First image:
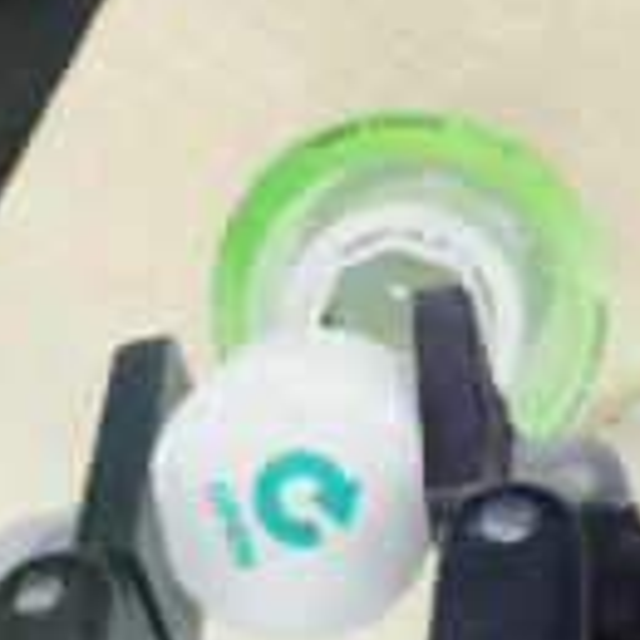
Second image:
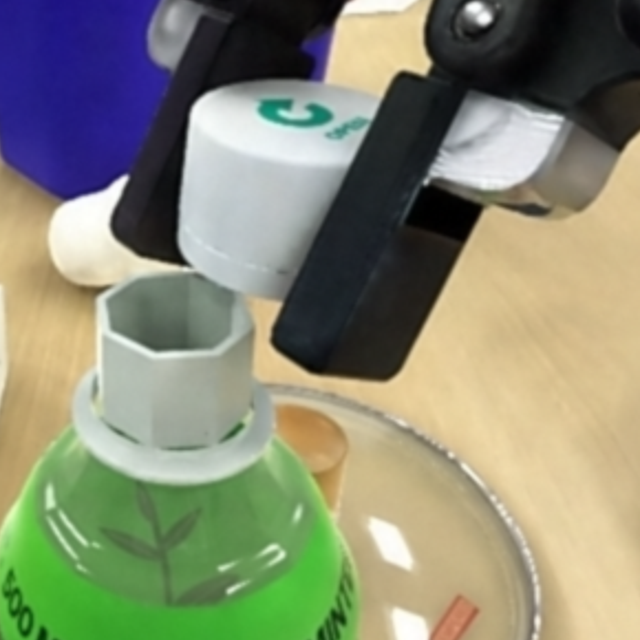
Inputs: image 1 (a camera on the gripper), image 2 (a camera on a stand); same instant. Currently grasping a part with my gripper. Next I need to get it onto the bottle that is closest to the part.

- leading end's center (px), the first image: (314, 456)
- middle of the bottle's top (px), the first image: (395, 337)
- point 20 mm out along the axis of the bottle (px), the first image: (388, 351)
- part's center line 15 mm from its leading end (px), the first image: (298, 487)
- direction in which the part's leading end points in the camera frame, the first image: [0.15, -0.14, 0.98]
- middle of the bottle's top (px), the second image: (173, 310)
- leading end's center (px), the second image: (282, 248)
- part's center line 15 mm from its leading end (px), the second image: (296, 152)
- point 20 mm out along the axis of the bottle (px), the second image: (175, 194)
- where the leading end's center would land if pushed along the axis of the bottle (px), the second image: (277, 318)
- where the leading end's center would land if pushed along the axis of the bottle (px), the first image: (324, 440)
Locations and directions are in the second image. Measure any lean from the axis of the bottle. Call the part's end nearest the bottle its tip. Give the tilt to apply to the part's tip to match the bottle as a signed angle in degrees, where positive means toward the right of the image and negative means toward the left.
+3.1°
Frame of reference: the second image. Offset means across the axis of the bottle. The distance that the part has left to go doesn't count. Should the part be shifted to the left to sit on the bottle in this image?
Yes
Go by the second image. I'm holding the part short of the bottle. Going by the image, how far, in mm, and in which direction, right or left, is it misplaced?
15.4 mm, right
